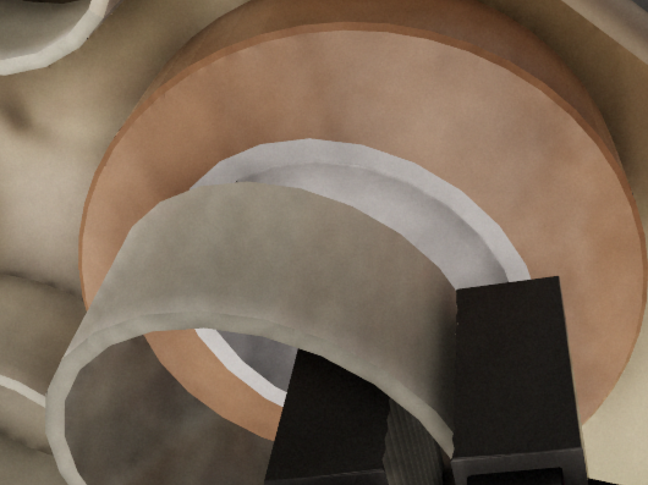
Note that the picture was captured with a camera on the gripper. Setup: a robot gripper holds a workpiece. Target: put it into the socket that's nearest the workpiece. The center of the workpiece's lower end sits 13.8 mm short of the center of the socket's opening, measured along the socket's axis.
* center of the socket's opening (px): [355, 301]
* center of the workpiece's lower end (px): [300, 335]
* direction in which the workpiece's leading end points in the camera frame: [0.11, -0.54, 0.84]
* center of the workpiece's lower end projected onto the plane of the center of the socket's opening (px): [316, 255]
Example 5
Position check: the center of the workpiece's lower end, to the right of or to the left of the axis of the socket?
left
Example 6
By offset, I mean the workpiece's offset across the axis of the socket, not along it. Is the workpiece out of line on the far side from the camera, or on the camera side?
On the camera side, 4.7 mm.
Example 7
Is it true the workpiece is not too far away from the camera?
Yes
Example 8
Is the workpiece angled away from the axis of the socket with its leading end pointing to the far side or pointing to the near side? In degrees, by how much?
near side, 2°
